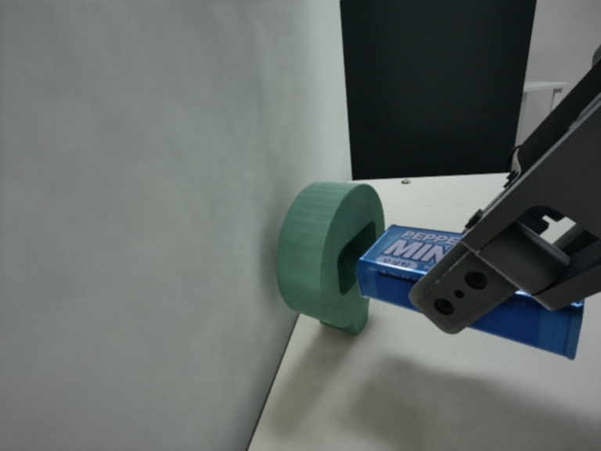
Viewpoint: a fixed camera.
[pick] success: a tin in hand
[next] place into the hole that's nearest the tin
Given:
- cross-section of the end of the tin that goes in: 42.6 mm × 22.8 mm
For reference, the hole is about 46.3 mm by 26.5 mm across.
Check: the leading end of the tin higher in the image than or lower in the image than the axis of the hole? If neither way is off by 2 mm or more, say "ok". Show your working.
Leading end at (378, 258), hole at (359, 255)
Gap along the axis ≈ 10.9 mm
Pushed straight in, it lands at (359, 254)
Its miss has a component of 1.0 px toward the top of the picture
Scale that way ≈ 1.89 px/mm
Offset = 1.0 / 1.89 = 0.5 mm
Answer: ok
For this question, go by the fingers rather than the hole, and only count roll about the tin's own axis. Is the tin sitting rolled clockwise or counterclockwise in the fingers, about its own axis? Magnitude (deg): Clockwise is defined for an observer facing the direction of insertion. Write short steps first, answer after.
Across its leading end, its midline runs from (375, 239) to (382, 276)
Square in the fingers, that would run from (377, 238) to (380, 278)
So it's rolled about 9° counterclockwise
Answer: 9° counterclockwise
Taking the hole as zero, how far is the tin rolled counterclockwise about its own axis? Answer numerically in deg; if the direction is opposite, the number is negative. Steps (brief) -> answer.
Across its leading end, its midline runs from (375, 239) to (382, 276)
Matched to the hole, that would run from (376, 238) to (380, 277)
So it's rolled about 6° counterclockwise
Answer: 6
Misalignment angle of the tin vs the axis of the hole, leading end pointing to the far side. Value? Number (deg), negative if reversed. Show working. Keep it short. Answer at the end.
If it were straight, the tin would be seen about 71° from end-on
It's seen about 63° from end-on
Its back end leans 71 - 63 = 8° to the near side, so its leading end points to the far side
Answer: 8
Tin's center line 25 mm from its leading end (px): (428, 269)
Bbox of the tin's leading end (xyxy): [354, 224, 398, 296]
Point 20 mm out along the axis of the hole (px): (396, 263)
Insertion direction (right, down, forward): [-0.81, -0.14, 0.56]
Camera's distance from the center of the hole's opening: 16.8 cm
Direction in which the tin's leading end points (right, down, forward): [-0.73, -0.12, 0.67]
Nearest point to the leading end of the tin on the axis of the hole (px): (378, 259)
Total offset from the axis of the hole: 0.5 mm
